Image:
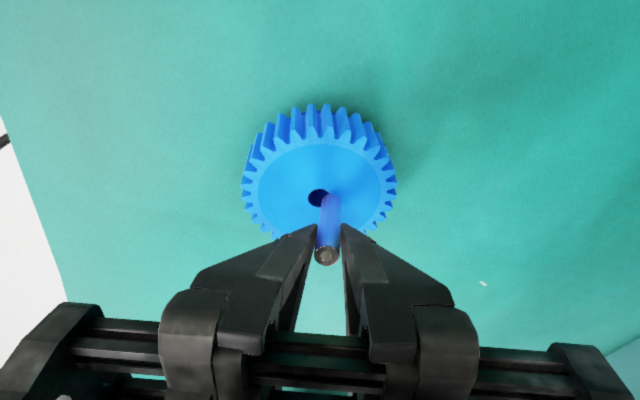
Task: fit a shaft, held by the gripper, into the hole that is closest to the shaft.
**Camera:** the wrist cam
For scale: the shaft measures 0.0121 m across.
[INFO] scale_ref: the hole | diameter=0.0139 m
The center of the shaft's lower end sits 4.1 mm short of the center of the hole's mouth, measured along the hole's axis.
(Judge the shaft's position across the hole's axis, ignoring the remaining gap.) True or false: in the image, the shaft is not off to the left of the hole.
True
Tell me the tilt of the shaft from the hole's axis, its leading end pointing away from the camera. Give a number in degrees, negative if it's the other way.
11.8
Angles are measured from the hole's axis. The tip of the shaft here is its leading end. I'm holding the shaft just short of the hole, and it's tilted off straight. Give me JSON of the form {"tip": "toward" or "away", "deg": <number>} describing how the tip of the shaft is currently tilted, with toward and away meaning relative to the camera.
{"tip": "away", "deg": 11.8}
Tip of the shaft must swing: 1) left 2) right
1
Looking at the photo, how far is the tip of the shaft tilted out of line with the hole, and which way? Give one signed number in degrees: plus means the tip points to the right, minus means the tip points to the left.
5.5°
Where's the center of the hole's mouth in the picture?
[319, 198]
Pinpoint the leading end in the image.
[331, 202]
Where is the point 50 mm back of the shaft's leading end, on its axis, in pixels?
[327, 252]
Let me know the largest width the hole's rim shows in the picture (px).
22 px
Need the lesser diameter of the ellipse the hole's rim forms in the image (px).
17 px
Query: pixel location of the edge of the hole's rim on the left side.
[308, 199]
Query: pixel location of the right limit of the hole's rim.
[330, 197]
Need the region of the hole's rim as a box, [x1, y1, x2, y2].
[308, 189, 330, 206]
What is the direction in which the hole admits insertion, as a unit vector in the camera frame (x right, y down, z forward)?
[-0.04, -0.63, 0.77]
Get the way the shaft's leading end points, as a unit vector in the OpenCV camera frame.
[0.08, -0.47, 0.88]
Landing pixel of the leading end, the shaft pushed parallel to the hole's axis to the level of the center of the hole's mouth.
[331, 198]
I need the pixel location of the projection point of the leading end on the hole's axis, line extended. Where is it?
[319, 202]
